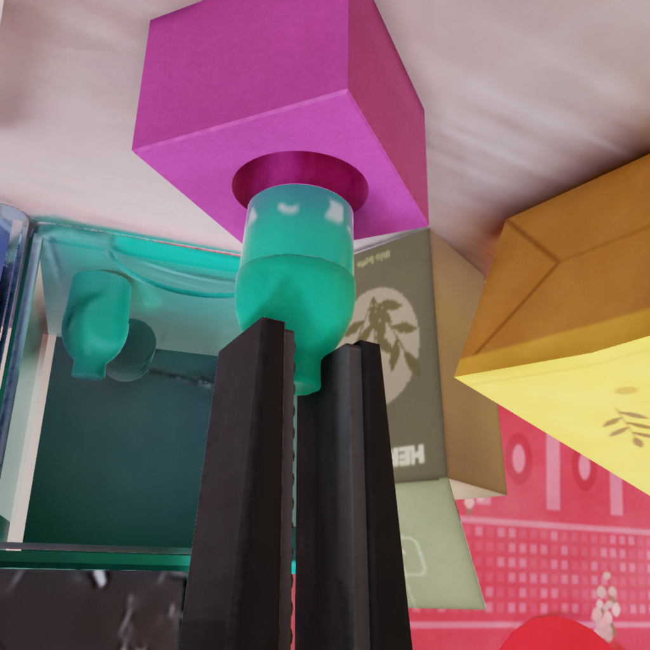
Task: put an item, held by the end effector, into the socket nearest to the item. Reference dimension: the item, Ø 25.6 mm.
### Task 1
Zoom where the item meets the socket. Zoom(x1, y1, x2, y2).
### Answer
zoom(130, 0, 470, 340)
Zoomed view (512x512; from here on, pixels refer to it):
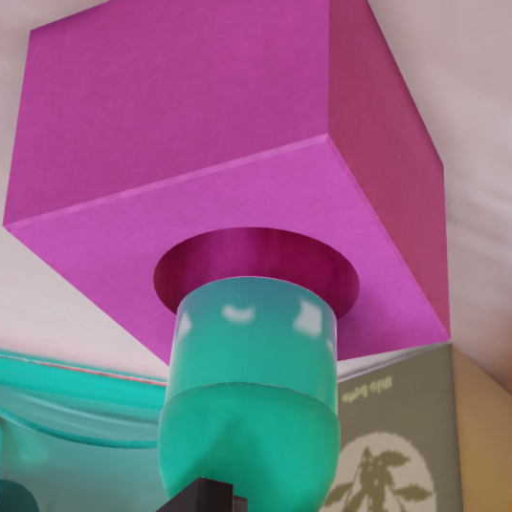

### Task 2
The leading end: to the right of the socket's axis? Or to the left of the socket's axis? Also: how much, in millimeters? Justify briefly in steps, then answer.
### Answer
Leading end at [257, 316], socket at [256, 288]
Gap along the axis ≈ 6.6 mm
Pushed straight in, it lands at [258, 278]
Its miss has a component of 1.4 px to the right
Scale that way ≈ 6.6 px/mm
Offset = 1.4 / 6.6 = 0.2 mm
Answer: right, 0.2 mm

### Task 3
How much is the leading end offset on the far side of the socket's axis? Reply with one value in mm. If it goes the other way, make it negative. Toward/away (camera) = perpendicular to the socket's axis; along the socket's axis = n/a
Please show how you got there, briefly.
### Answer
Leading end at [257, 316], socket at [256, 288]
Gap along the axis ≈ 6.6 mm
Pushed straight in, it lands at [258, 278]
Its miss has a component of 9.9 px nearer to the camera
Scale that way ≈ 3.57 px/mm
Offset = 9.9 / 3.57 = 2.8 mm
Answer: -2.8

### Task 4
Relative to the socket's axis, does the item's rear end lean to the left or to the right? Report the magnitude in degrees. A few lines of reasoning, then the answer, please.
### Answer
Leading end at [257, 316]
20 mm back along its center line: [249, 440]
If it were straight, that would be at [252, 440]
The difference has a component of 3.4 px to the left
At about 7.09 px/mm, that's 3.4 / 7.09 = 0.5 mm
Its rear end leans asin(0.5 / 20) = 1° that way, so its leading end points to the right
Answer: left, 1 deg

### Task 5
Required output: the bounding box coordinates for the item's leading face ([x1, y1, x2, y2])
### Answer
[177, 273, 336, 354]

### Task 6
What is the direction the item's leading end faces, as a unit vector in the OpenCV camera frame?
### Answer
[0.04, -0.94, 0.35]

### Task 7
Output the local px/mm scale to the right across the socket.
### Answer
6.5

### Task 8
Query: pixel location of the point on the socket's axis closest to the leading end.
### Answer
[255, 326]
